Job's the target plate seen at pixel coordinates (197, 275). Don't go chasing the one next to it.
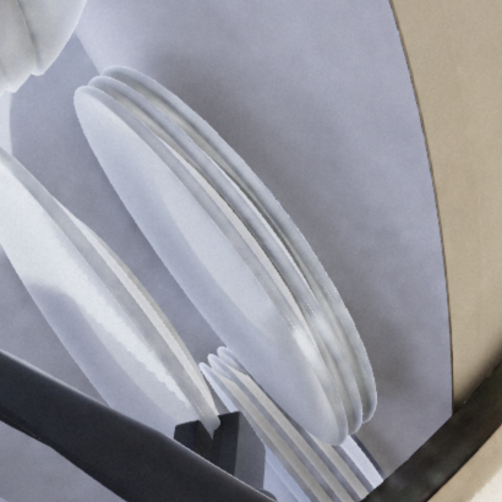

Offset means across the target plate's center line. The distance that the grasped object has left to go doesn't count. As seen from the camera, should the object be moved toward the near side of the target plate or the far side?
far
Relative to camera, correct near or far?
Far
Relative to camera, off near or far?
Near
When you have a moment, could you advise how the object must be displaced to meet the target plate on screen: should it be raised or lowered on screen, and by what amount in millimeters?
Lowered, 1.1 mm
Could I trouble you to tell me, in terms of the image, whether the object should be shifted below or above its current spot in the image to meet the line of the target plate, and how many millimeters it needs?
Below, 1.1 mm
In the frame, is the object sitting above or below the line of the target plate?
Above
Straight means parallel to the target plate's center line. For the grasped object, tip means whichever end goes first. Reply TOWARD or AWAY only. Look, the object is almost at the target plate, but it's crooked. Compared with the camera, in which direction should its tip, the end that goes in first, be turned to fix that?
TOWARD
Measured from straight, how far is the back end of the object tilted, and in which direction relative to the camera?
14°, toward the camera
